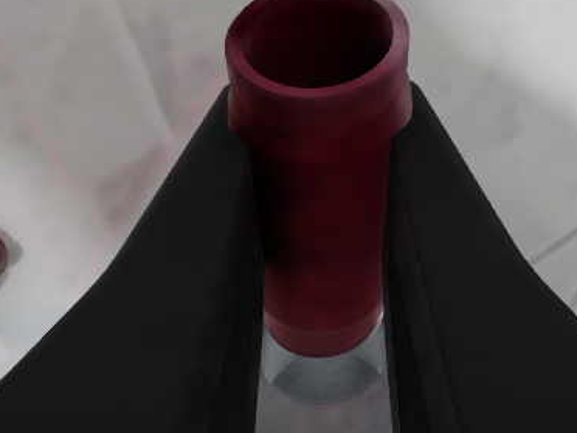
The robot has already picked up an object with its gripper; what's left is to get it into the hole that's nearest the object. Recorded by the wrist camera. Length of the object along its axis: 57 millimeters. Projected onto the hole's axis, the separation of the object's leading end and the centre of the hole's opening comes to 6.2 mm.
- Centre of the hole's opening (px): (325, 346)
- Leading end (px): (325, 309)
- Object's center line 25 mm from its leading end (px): (322, 218)
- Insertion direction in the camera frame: [-0.05, 0.65, 0.76]
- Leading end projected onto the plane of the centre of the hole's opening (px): (324, 331)
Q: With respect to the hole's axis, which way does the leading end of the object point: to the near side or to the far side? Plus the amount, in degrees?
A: Far side, 4 degrees
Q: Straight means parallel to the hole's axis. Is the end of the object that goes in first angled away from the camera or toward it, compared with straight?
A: away
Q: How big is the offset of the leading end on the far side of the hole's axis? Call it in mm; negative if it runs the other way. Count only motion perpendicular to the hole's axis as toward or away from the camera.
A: 2.1
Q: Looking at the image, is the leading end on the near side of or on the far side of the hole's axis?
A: Far side
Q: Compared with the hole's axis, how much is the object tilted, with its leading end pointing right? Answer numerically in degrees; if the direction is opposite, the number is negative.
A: 1
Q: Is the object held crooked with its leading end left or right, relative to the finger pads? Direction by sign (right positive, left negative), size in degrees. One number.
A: 0
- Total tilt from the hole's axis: 4 degrees
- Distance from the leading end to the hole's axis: 2.1 mm
